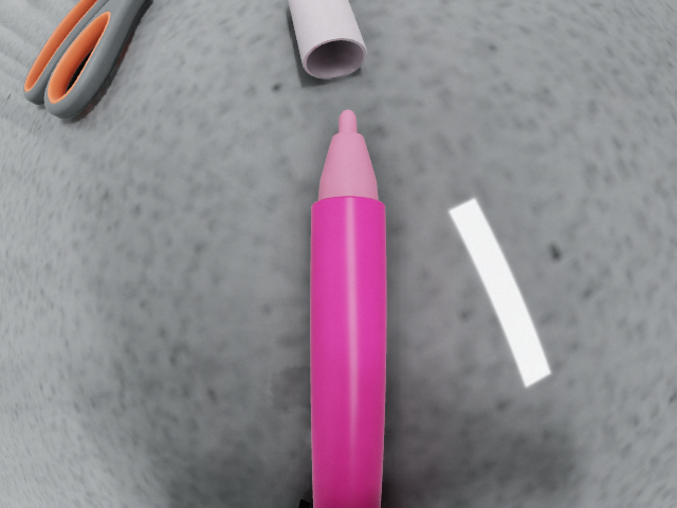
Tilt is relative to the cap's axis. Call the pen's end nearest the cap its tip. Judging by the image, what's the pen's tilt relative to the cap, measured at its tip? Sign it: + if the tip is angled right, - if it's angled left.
12°
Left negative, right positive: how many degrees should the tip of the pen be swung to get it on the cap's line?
-12°
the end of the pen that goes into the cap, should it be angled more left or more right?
left
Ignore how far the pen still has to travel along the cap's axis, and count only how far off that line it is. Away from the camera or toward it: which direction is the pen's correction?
Toward the camera.
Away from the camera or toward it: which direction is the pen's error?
Away from the camera.
